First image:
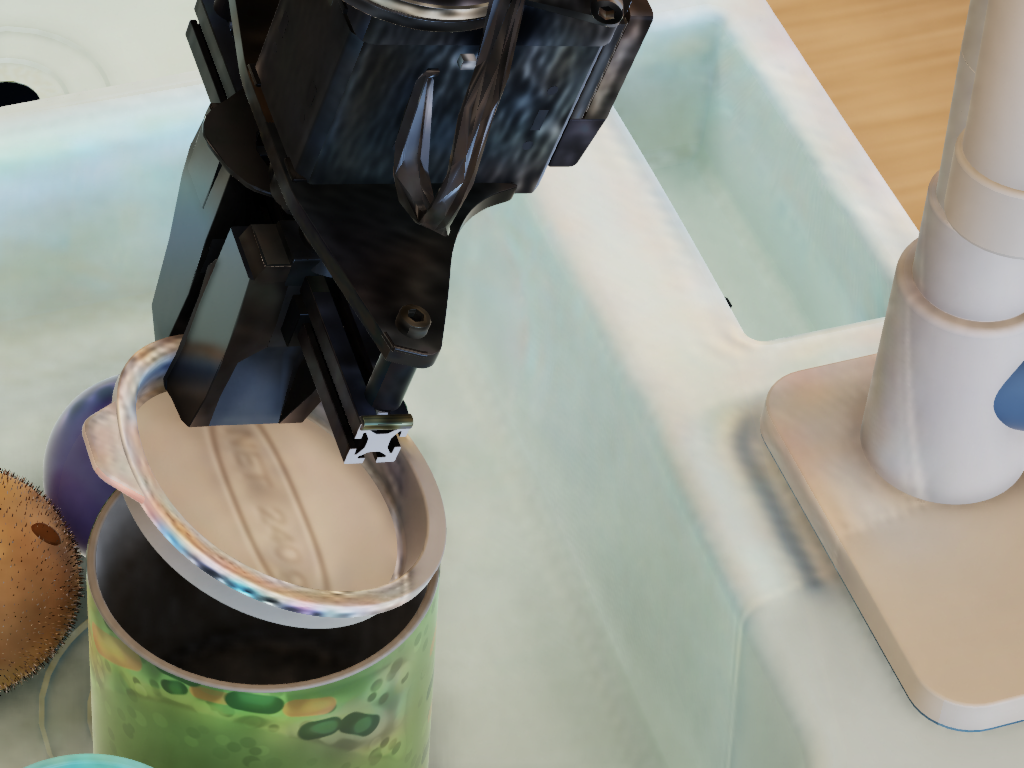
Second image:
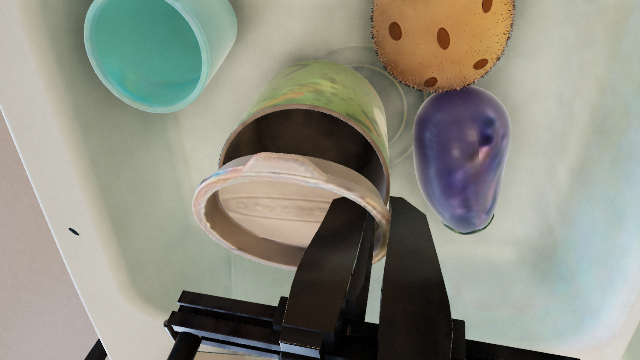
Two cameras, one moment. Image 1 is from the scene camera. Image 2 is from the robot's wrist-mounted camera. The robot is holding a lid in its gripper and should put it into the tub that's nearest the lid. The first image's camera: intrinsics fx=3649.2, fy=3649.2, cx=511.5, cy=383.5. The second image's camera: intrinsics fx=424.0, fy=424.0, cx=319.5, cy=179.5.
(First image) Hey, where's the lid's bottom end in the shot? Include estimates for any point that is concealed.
(257, 504)
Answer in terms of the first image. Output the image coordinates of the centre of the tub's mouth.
(264, 557)
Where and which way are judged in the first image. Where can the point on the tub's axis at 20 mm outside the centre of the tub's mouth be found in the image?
(265, 479)
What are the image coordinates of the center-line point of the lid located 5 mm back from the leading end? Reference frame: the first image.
(269, 484)
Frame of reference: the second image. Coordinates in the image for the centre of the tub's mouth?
(302, 186)
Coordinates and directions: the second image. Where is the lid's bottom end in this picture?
(297, 204)
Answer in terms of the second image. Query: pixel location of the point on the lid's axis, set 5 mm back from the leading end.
(294, 217)
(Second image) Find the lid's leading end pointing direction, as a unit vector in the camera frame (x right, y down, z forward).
[0.15, -0.81, 0.57]
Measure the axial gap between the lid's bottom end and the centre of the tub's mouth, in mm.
13.6 mm
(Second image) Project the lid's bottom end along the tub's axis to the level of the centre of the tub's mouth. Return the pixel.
(303, 183)
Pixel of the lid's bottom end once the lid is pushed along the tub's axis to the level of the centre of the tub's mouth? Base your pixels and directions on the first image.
(256, 556)
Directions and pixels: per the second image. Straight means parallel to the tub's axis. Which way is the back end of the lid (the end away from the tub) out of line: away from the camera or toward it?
Away from the camera
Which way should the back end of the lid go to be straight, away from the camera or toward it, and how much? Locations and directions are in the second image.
Toward the camera, 24 degrees.
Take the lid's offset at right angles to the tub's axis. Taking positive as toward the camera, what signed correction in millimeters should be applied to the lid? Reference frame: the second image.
-1.3 mm
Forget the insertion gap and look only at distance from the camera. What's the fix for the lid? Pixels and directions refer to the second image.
Move it away from the camera.
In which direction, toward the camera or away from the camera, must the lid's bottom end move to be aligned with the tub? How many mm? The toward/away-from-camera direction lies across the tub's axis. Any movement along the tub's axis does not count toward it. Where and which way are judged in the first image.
Toward, 0.2 mm
